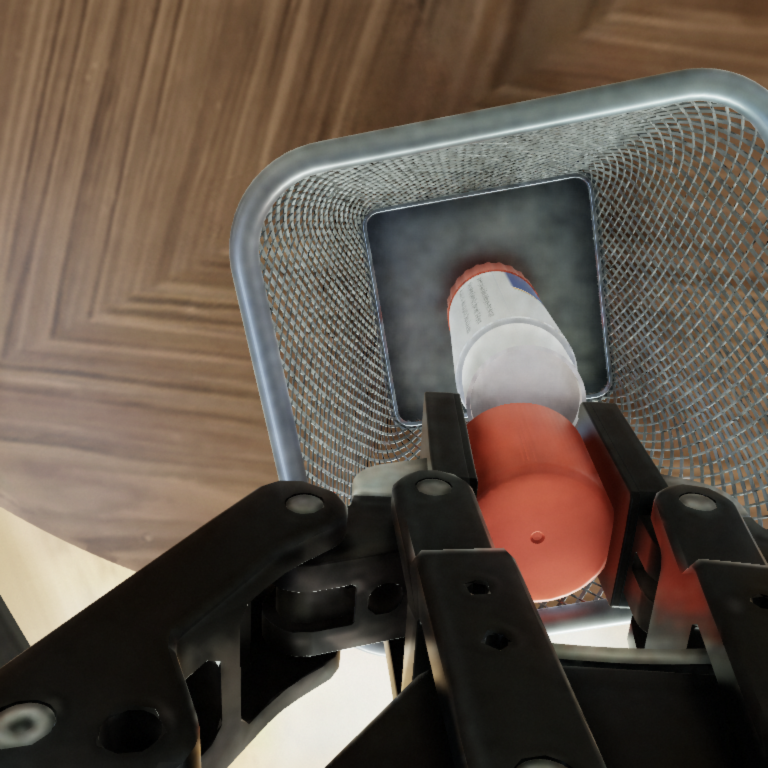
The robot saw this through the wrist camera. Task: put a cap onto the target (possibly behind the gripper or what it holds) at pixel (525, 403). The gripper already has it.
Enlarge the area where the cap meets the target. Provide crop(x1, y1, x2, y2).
crop(400, 270, 760, 630)
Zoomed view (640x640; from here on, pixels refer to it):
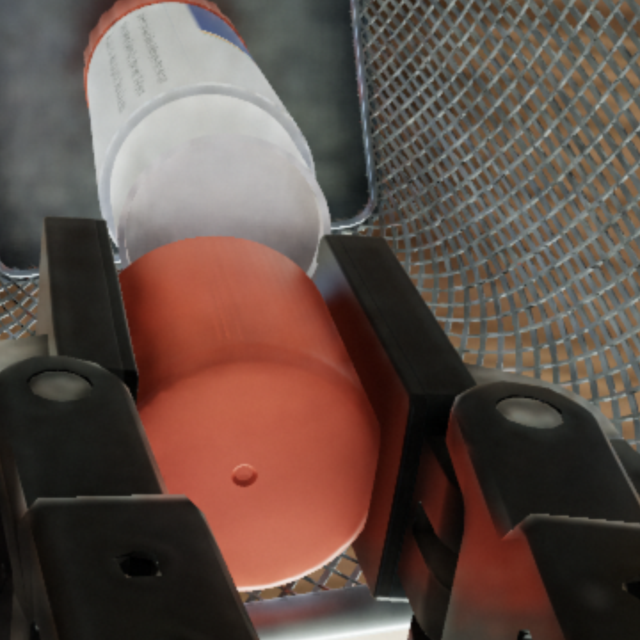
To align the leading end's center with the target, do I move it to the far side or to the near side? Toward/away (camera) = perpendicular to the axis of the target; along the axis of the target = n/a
Near side
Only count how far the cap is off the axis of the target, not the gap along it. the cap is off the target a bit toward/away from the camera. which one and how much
away, 10.3 mm
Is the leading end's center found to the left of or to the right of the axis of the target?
Left
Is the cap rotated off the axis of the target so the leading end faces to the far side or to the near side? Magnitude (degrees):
6° to the near side
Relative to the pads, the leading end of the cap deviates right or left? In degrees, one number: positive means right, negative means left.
0
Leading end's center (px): x=208, y=348
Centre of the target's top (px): x=223, y=236
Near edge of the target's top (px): x=192, y=137
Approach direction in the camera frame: [0.05, -0.28, 0.96]
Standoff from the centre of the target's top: 4.1 mm
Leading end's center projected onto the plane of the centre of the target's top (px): x=204, y=335
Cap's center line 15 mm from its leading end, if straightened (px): x=223, y=404
